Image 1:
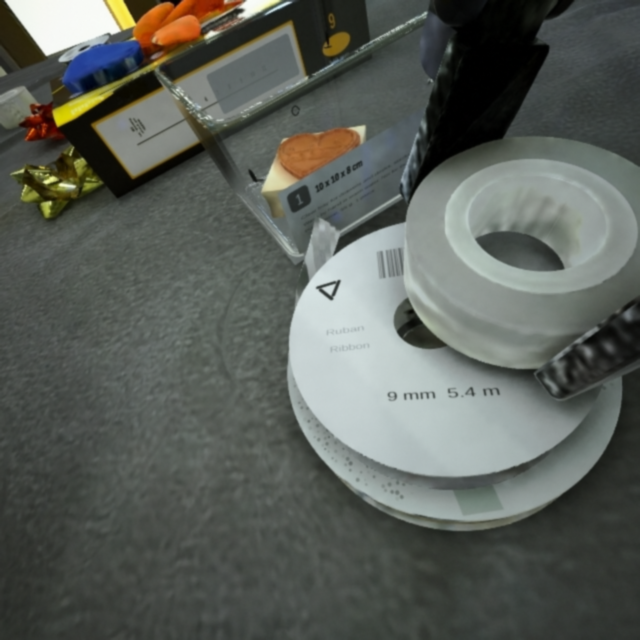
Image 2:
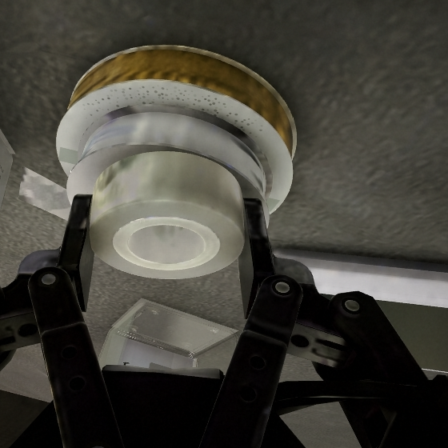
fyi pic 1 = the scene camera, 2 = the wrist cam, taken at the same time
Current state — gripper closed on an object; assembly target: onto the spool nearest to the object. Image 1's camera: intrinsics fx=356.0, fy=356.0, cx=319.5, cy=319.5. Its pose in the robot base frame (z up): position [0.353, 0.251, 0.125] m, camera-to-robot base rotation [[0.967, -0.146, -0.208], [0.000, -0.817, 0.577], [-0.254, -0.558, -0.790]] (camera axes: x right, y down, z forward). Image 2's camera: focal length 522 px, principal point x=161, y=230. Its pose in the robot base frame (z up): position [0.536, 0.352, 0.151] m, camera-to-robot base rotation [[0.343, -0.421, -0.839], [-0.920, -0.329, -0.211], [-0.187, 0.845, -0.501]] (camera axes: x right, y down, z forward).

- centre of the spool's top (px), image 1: x=428, y=318
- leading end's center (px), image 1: x=505, y=268
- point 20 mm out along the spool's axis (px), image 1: x=427, y=270
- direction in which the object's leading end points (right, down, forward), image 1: [0.18, 0.45, 0.88]
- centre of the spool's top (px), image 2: x=165, y=212
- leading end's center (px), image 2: x=164, y=198
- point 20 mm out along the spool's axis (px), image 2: x=156, y=255
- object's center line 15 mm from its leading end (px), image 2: x=163, y=233
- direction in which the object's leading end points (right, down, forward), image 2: [0.03, -0.85, 0.52]
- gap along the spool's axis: 8 mm
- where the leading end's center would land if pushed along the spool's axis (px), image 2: x=168, y=181
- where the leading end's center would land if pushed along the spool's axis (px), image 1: x=501, y=287

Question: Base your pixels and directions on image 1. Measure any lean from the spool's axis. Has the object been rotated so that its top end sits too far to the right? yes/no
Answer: yes

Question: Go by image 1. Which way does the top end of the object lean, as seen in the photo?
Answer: Right

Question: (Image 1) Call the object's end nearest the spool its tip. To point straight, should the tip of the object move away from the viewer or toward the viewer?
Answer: toward

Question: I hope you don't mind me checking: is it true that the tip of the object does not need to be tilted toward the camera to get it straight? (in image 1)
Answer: No

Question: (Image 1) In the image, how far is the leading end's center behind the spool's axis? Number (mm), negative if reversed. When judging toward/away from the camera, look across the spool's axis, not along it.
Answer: 13

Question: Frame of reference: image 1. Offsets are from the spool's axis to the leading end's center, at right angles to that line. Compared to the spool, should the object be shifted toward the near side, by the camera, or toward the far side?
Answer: Toward the near side, 13 mm.

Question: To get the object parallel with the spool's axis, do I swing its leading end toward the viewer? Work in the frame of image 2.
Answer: yes

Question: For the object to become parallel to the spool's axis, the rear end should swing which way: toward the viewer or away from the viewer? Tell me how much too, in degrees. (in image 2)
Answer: away, 2 deg
